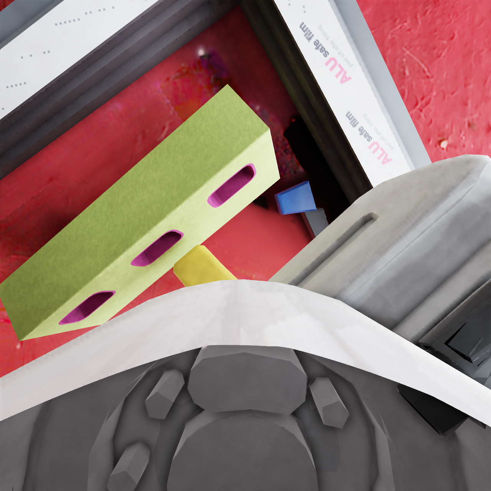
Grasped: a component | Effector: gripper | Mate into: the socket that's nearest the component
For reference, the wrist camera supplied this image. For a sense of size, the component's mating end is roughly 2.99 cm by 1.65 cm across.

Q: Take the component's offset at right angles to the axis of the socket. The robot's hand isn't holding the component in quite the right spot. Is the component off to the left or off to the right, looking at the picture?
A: It's off to the right.

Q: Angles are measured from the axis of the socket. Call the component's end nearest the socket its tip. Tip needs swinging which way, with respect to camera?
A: Away from the camera.

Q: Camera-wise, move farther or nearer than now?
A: Nearer

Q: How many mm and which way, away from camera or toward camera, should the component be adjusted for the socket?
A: 7.5 mm toward the camera.

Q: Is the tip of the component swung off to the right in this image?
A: No.

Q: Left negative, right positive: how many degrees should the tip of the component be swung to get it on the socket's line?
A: 6°
